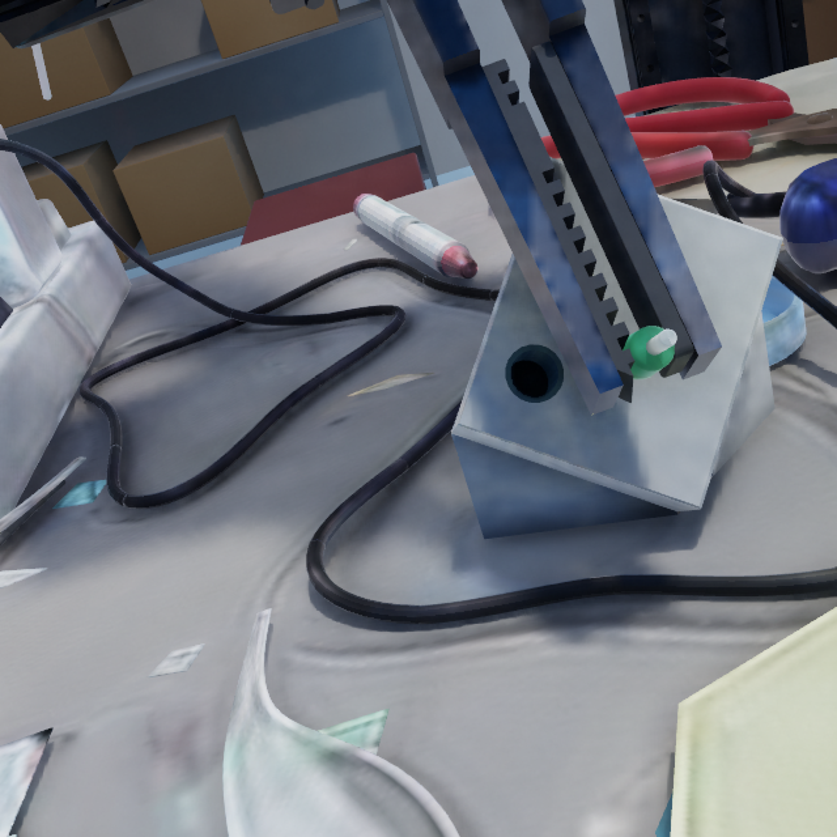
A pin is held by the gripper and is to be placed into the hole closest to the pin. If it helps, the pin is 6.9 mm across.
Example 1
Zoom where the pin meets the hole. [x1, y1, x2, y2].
[510, 180, 810, 480]
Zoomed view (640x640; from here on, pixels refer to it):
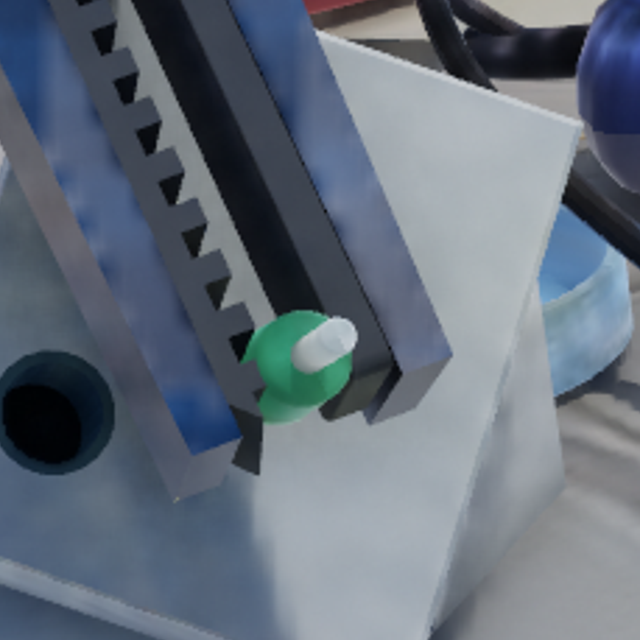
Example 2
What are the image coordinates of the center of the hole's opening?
(52, 412)
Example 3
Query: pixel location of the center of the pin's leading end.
(273, 378)
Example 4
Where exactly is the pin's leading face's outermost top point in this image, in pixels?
(272, 328)
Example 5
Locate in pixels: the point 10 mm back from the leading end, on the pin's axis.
(311, 353)
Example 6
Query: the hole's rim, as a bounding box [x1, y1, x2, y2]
[2, 362, 102, 462]
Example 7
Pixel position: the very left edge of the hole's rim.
(1, 412)
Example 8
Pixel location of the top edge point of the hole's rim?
(51, 362)
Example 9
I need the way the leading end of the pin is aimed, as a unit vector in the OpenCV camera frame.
[-0.03, 0.10, 0.99]
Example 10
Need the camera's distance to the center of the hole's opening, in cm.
17.9 cm
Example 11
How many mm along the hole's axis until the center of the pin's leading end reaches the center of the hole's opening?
Unclear from nearly end-on: about 21 to 40 mm. A look from the side would help.
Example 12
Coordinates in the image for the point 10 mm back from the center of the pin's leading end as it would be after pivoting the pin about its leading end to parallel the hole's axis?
(313, 350)
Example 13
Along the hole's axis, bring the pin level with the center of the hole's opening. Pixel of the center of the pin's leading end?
(190, 435)
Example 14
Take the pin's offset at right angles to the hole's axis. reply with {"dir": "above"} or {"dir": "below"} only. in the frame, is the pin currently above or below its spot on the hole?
{"dir": "below"}
